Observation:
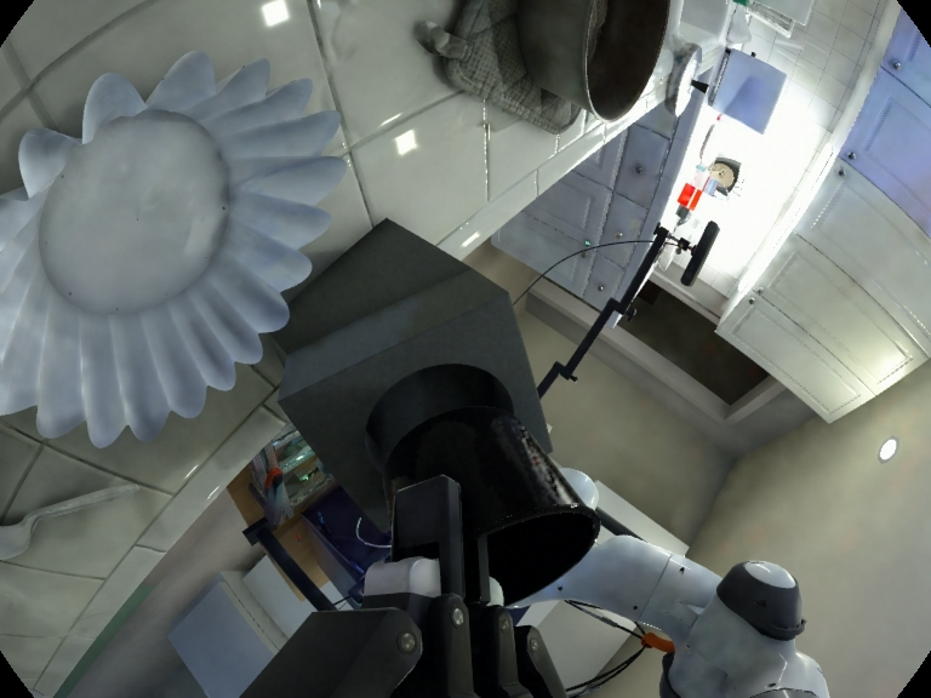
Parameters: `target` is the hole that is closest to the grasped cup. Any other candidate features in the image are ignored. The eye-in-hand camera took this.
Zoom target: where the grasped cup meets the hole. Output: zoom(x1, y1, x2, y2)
zoom(260, 260, 650, 650)
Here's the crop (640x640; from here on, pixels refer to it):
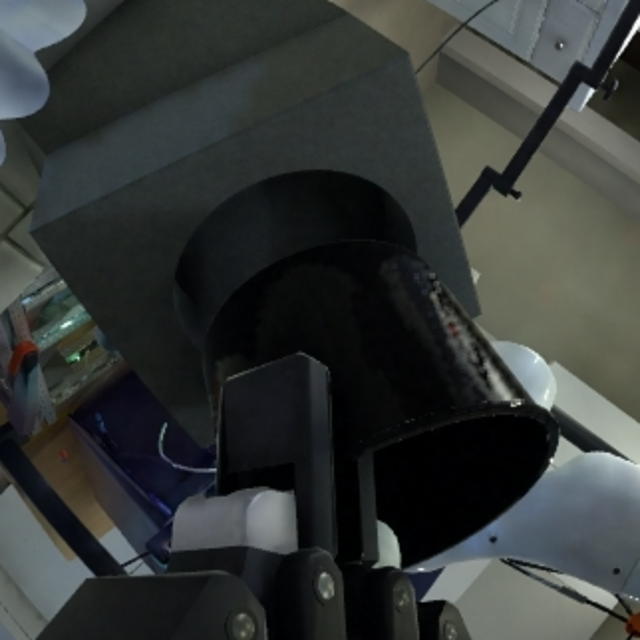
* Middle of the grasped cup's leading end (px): (324, 333)
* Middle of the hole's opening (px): (300, 284)
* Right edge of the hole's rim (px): (414, 232)
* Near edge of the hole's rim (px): (255, 182)
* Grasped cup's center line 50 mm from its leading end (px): (391, 479)
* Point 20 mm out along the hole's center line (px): (320, 327)
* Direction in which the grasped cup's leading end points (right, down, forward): [-0.32, -0.48, 0.81]

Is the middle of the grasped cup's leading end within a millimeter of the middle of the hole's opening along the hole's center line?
No
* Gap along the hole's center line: 14.6 mm
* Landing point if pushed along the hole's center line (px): (309, 302)

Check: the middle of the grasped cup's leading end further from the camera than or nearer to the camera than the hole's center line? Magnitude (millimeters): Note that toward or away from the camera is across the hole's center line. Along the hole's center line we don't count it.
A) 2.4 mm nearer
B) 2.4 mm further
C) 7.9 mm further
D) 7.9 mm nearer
C

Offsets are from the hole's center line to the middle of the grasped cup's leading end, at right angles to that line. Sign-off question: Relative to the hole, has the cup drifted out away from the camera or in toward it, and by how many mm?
Out away from the camera, 7.9 mm

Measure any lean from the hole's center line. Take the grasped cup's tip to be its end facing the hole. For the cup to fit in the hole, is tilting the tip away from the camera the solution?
Yes

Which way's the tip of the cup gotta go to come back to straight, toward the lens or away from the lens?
Away
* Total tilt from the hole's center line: 5 deg
